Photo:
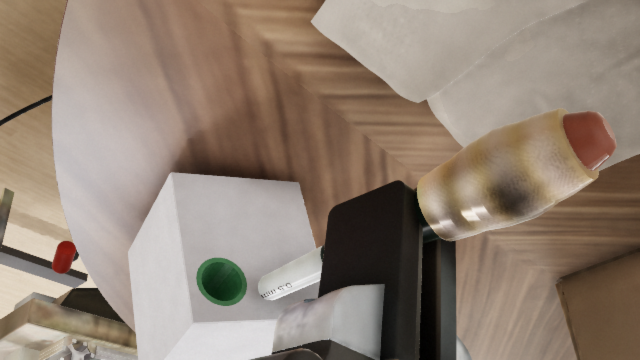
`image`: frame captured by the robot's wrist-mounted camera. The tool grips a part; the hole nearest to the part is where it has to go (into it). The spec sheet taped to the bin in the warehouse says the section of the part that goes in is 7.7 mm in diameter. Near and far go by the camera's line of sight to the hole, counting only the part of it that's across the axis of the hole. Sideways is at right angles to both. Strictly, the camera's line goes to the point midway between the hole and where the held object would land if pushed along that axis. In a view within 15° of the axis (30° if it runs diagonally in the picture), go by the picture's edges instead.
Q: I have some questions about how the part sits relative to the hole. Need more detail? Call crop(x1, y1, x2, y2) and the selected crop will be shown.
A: crop(200, 160, 400, 360)
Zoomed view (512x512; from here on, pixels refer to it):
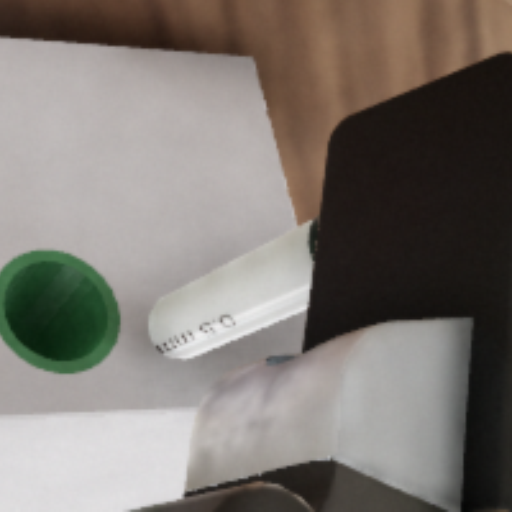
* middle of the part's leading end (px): (164, 333)
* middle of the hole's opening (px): (56, 310)
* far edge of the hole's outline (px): (86, 276)
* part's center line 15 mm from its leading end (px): (271, 282)
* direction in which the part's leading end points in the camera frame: [-0.71, 0.41, 0.57]
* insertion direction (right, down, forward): [-0.46, 0.56, 0.69]
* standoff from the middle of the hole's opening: 0.17 cm
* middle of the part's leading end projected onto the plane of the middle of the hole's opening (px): (157, 340)
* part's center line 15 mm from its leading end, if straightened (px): (229, 261)

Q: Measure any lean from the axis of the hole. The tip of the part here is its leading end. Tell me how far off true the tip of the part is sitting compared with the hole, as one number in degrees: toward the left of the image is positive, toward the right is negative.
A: 17°

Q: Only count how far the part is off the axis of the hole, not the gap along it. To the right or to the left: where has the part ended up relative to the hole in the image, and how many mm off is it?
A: To the right, 9.5 mm

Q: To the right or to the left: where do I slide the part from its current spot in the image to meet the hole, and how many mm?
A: To the left, 9.5 mm
